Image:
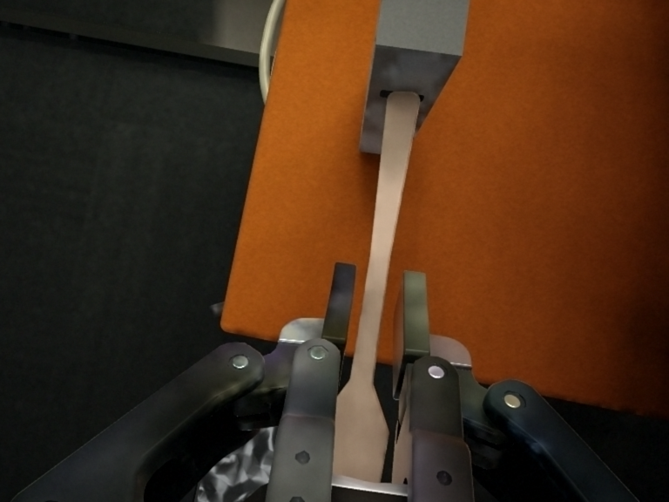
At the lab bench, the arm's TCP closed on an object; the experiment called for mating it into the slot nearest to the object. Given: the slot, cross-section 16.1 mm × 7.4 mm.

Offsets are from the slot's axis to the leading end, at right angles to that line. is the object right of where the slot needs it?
yes
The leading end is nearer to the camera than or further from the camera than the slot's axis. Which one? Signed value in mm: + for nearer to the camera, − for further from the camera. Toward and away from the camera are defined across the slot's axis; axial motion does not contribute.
4.4
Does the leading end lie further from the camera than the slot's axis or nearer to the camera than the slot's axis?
nearer
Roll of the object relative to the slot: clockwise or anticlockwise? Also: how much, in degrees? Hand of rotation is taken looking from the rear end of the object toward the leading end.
anticlockwise, 17°
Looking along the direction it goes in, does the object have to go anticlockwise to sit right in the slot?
No
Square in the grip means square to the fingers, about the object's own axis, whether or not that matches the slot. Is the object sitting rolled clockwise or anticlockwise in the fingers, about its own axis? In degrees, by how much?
anticlockwise, 16°
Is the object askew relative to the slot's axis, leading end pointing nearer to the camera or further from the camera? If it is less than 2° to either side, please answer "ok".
ok
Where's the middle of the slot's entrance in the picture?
[401, 96]
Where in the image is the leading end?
[404, 92]
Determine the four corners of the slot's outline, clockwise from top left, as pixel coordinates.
[380, 89], [425, 95], [421, 102], [379, 96]
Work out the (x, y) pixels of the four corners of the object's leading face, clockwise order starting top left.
[389, 90], [419, 91], [420, 94], [390, 93]
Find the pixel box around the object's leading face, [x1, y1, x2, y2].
[389, 90, 420, 94]
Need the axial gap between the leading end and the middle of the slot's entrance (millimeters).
0.3 mm
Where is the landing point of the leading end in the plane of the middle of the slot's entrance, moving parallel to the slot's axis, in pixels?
[404, 91]
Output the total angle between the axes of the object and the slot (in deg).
2°
